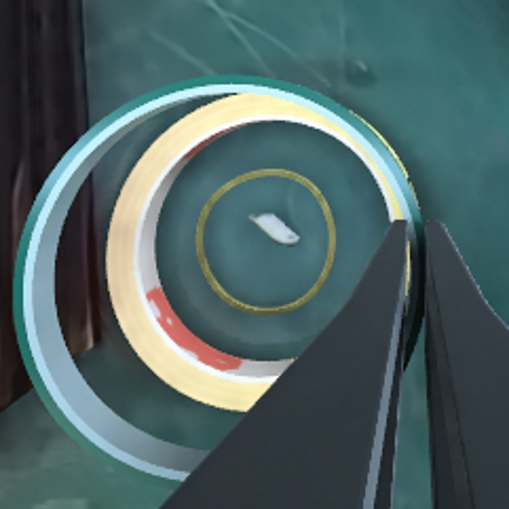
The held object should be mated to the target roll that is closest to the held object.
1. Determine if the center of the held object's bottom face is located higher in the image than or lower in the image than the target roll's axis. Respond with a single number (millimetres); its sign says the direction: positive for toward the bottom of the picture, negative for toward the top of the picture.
-6
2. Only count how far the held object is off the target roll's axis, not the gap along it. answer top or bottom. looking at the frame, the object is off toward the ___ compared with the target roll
top
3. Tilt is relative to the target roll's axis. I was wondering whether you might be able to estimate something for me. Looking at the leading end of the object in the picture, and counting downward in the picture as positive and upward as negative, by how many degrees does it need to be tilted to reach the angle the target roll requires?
+3°
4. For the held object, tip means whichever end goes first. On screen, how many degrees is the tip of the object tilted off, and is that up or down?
3°, up
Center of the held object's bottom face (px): (236, 266)
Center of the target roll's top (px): (267, 244)
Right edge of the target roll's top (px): (423, 242)
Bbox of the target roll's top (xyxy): [105, 89, 422, 412]
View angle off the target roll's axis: 18°
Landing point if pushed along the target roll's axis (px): (279, 225)
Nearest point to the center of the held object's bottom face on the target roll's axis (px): (219, 293)
